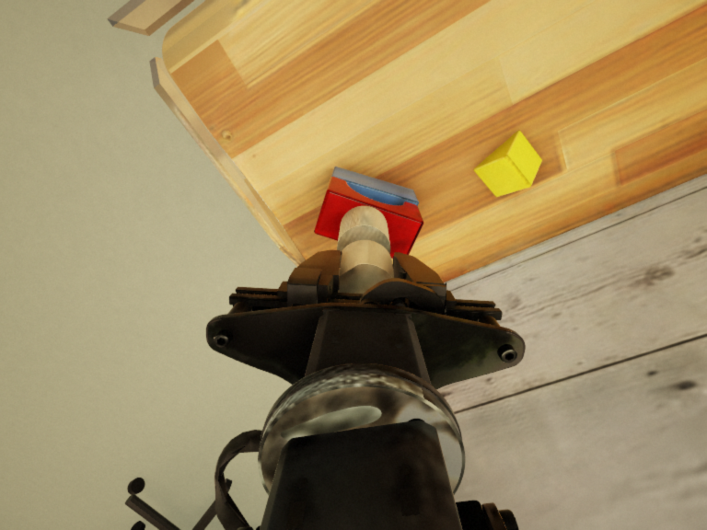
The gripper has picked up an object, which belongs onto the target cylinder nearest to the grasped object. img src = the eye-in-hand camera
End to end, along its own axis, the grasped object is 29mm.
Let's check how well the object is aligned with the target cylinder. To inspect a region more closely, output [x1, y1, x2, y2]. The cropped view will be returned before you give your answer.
[280, 190, 410, 320]
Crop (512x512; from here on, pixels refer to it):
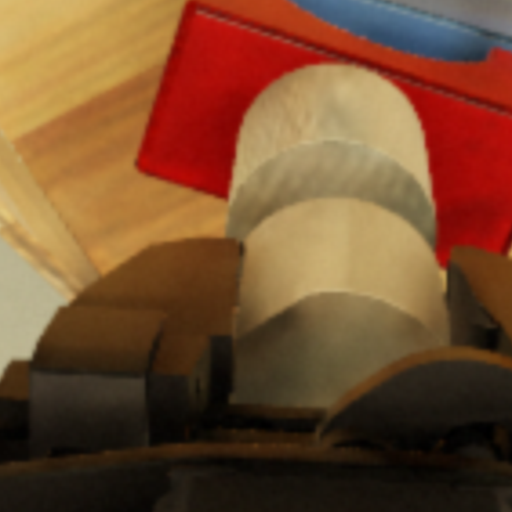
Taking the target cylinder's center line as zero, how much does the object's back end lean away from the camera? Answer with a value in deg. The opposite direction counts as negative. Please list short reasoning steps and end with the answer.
If it were straight, the object would be seen about 29° from end-on
It's seen about 24° from end-on
Its back end leans 29 - 24 = 5° towards the camera, so its leading end points away from the camera
=> -5
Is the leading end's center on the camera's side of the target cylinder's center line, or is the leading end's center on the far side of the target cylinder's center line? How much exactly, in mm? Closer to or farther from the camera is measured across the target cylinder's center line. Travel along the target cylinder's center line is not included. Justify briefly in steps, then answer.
Leading end at (334, 297), target cylinder at (330, 238)
Gap along the axis ≈ 7.3 mm
Pushed straight on, it lands at (334, 271)
Its miss has a component of 32.9 px away from the camera
Scale that way ≈ 6.6 px/mm
Offset = 32.9 / 6.6 = 5.0 mm
=> 5.0 mm to the far side
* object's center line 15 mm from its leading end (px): (334, 349)
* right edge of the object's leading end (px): (444, 297)
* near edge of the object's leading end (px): (334, 195)
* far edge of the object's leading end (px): (334, 392)
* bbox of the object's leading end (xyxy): [226, 196, 443, 392]
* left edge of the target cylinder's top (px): (223, 238)
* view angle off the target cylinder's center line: 27 degrees
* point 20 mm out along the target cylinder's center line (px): (330, 313)
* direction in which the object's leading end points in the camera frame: [0.03, -0.41, 0.91]
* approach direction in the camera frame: [0.03, -0.49, 0.87]
